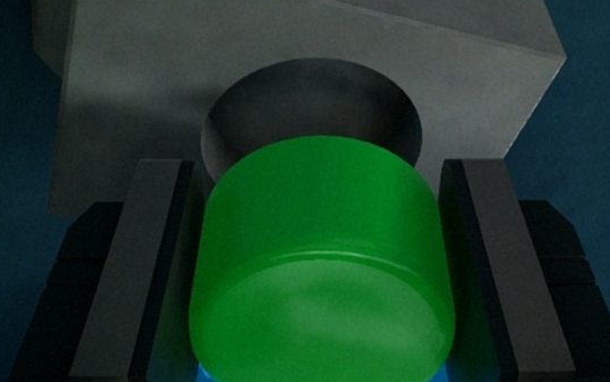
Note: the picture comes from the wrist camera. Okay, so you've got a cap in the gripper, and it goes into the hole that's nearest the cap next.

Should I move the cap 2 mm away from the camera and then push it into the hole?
Not yet. Tilt the cap's tail end 3° right and 7° away from the camera, pivoting on its leading end. Then make that move, and guide it straight in.
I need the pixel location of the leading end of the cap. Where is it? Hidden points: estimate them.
[322, 232]
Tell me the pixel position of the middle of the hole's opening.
[312, 147]
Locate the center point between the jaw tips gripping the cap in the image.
[321, 250]
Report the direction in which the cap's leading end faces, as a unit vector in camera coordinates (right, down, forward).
[-0.01, -0.66, 0.75]
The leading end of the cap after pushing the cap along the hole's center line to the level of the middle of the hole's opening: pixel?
[314, 139]
